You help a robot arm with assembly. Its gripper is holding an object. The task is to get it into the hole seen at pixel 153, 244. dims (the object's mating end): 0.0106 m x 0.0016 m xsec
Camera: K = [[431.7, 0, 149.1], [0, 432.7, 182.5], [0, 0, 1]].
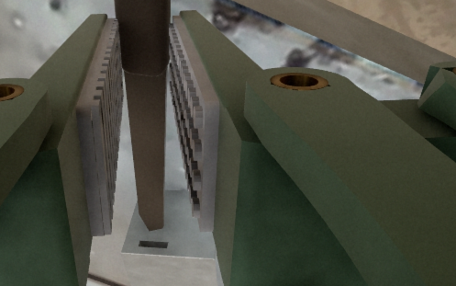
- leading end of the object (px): (151, 230)
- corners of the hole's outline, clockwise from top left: (139, 240), (168, 242), (167, 248), (138, 246)
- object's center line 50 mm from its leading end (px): (147, 138)
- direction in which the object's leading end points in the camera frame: [0.03, 0.69, 0.72]
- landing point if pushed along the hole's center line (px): (152, 234)
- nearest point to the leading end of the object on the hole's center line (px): (152, 240)
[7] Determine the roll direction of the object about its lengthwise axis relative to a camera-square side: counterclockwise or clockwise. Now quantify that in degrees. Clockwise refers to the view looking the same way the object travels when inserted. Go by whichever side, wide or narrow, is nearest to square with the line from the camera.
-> clockwise, 19°
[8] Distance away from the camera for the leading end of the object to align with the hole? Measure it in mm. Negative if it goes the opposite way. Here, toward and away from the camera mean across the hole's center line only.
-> -5.4
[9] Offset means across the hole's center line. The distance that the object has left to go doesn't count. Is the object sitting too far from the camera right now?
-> Yes
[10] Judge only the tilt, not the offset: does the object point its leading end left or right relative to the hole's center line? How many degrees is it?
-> left, 6°
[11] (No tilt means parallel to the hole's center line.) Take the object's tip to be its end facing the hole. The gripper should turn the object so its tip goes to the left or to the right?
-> So the tip goes to the right.
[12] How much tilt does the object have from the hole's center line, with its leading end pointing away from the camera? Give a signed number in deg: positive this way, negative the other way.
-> +5
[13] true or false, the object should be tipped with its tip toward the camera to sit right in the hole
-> true
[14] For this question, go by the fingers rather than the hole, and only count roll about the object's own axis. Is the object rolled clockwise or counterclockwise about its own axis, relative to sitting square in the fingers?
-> clockwise
